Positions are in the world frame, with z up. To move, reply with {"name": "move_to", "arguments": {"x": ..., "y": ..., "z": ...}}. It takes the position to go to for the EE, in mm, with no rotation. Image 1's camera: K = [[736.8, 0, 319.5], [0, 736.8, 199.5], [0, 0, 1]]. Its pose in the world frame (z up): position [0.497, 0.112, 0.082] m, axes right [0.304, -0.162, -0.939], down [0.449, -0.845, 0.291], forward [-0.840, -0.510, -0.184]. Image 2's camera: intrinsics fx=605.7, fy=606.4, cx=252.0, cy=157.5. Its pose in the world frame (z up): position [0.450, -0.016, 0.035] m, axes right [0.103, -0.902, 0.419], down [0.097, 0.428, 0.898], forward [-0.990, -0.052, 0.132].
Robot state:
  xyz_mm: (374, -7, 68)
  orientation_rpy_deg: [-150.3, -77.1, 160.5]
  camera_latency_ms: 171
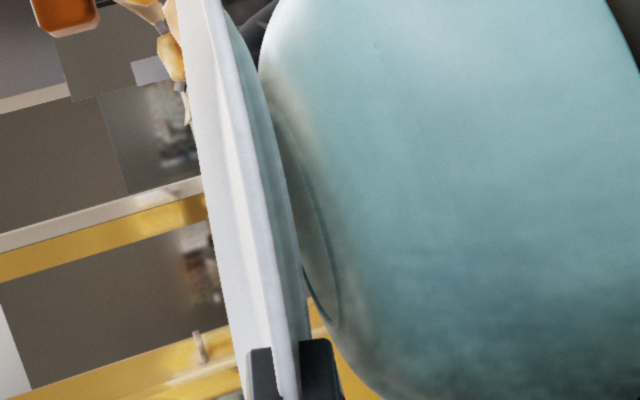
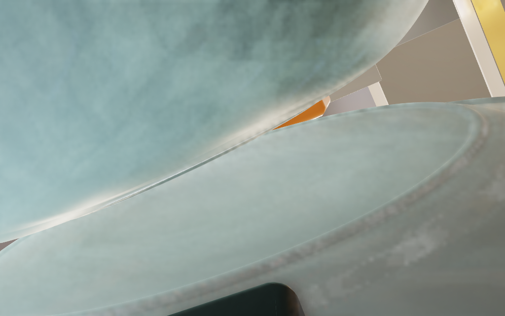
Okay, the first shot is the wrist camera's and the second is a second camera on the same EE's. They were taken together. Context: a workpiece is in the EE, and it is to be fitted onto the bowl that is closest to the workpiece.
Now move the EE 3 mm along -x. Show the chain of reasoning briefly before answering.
Now at (374, -7, 68)
Move by (-3, 0, 0)
x: 374 - 3 = 371
y: -7 + 0 = -7
z: 68 + 0 = 68
Final answer: {"name": "move_to", "arguments": {"x": 371, "y": -7, "z": 68}}
